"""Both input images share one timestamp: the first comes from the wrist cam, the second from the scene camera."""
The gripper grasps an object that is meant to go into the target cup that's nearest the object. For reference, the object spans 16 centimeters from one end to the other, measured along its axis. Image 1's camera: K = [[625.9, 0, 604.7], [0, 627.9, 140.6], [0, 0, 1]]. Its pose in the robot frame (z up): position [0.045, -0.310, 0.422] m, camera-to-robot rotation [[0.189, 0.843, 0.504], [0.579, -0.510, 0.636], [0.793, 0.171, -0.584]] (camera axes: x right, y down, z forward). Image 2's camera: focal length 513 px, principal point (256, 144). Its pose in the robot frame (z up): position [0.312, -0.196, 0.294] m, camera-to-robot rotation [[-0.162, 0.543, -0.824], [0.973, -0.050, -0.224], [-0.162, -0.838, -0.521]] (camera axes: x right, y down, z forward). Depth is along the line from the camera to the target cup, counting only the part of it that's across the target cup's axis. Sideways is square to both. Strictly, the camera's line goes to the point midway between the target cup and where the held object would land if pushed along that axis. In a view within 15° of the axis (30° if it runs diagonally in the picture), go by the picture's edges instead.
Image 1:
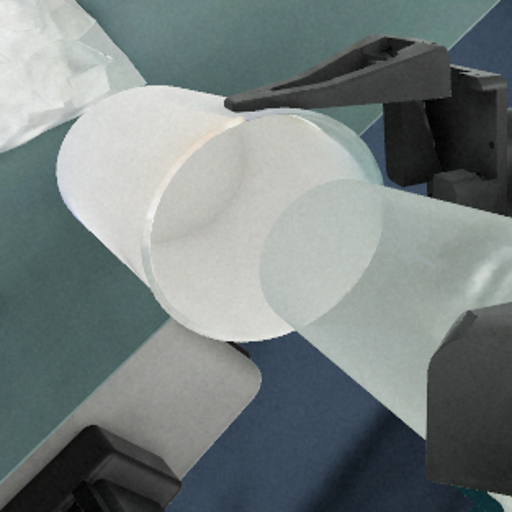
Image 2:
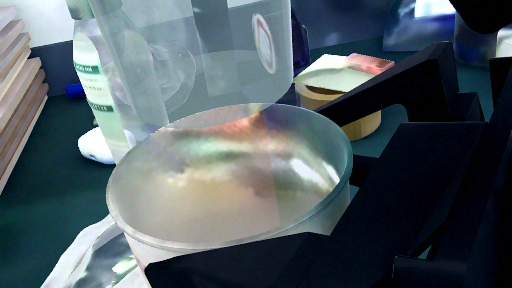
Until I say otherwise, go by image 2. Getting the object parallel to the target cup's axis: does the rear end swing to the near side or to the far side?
far side
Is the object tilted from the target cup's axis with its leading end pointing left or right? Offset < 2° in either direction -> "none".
none
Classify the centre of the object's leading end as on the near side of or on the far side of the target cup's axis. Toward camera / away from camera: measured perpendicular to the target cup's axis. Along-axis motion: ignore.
near side
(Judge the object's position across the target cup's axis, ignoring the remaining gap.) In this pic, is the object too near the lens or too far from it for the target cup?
Too near
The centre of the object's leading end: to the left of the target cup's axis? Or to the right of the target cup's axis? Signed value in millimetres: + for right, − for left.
0.4
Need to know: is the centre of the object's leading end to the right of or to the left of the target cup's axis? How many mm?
right, 0.4 mm
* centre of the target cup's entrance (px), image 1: (282, 225)
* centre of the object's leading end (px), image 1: (336, 252)
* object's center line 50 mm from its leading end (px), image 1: (430, 299)
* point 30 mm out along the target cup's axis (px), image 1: (325, 246)
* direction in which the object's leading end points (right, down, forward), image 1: [-0.81, -0.18, 0.56]
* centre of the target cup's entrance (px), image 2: (228, 161)
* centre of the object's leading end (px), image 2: (211, 84)
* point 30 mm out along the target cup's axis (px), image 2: (210, 85)
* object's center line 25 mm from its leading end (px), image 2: (195, 8)
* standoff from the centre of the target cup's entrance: 31.9 mm
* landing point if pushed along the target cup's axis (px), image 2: (230, 166)
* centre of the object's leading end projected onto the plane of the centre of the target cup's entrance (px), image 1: (290, 229)
